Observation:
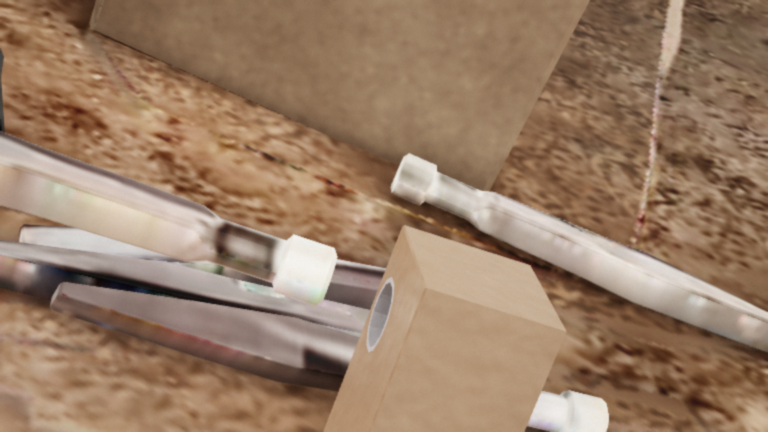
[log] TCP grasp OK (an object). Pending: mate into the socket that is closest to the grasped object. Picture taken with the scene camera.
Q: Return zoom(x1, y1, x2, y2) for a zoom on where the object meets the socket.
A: zoom(40, 32, 440, 432)
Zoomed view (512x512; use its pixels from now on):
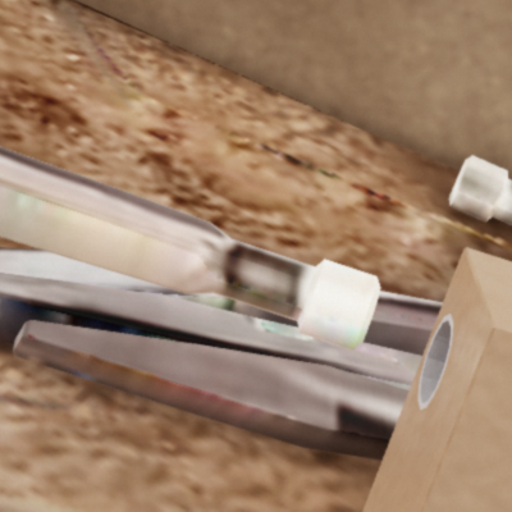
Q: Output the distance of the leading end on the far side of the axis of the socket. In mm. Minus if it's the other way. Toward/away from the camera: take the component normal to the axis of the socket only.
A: -1.2
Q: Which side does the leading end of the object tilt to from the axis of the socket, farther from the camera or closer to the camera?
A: Closer
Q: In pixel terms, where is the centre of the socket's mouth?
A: (435, 361)
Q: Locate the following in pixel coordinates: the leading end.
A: (371, 315)
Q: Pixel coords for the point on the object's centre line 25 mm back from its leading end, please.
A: (278, 285)
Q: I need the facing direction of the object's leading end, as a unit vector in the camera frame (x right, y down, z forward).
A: [0.95, 0.32, 0.07]
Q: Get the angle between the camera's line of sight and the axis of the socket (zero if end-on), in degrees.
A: 77
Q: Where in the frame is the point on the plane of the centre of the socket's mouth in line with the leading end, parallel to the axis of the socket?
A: (443, 338)
